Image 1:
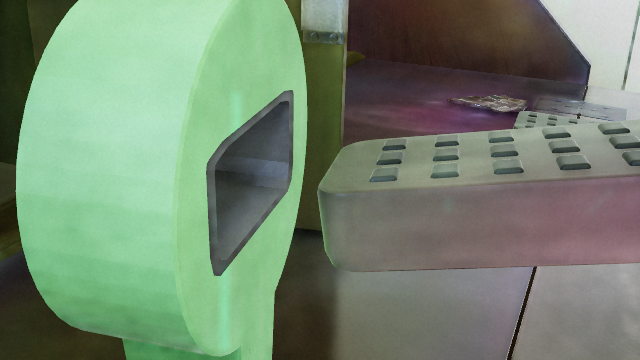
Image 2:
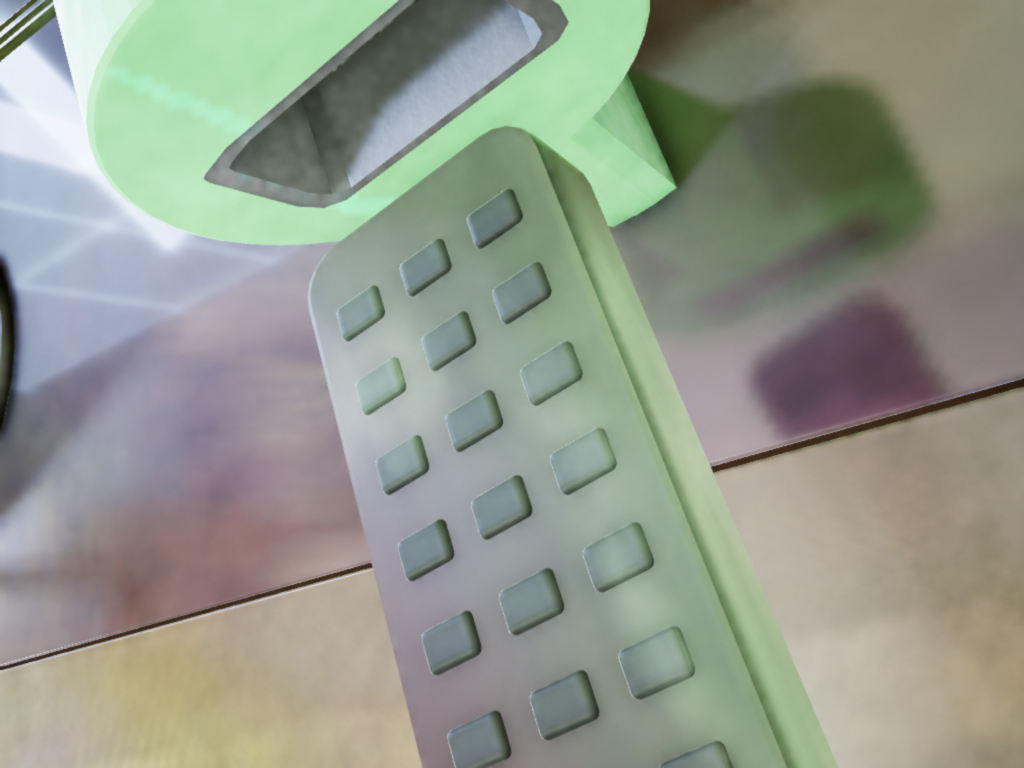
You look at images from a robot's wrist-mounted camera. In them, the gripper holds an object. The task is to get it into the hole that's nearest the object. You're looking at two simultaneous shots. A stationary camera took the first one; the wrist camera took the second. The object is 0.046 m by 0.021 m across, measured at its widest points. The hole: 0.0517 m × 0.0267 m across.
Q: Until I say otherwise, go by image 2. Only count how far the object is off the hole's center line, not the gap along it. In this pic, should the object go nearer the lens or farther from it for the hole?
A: Nearer
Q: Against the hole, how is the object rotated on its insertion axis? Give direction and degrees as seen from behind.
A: Clockwise 4°
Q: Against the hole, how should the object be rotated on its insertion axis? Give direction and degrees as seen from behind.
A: Anticlockwise 4°
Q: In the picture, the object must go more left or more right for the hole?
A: More left
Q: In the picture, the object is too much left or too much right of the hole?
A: Too much right
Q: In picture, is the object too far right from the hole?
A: Yes
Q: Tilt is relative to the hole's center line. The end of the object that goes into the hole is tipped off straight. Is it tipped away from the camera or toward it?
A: away
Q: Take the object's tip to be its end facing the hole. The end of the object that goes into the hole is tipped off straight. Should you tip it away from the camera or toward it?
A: toward
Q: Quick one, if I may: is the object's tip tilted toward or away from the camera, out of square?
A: Away
